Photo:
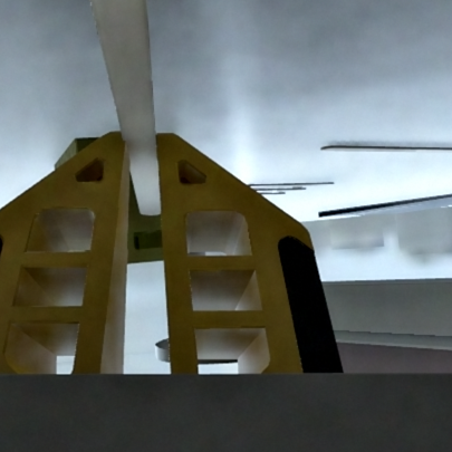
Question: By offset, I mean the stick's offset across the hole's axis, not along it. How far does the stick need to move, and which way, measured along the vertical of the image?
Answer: 8.1 mm toward the bottom
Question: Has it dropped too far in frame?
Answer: No
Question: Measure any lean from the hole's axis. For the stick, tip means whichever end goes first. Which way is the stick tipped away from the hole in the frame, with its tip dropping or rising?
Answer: dropping
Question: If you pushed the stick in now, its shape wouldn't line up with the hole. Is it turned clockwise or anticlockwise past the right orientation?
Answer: It's turned clockwise past it.
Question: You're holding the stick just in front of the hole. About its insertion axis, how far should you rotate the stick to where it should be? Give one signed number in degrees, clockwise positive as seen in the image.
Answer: -6°
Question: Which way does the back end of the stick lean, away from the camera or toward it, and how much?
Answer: Toward the camera, 15 degrees.
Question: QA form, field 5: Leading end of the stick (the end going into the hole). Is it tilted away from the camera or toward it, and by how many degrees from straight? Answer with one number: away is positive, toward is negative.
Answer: 15°
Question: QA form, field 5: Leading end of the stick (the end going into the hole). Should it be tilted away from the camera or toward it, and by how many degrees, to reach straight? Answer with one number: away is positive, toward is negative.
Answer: -15°
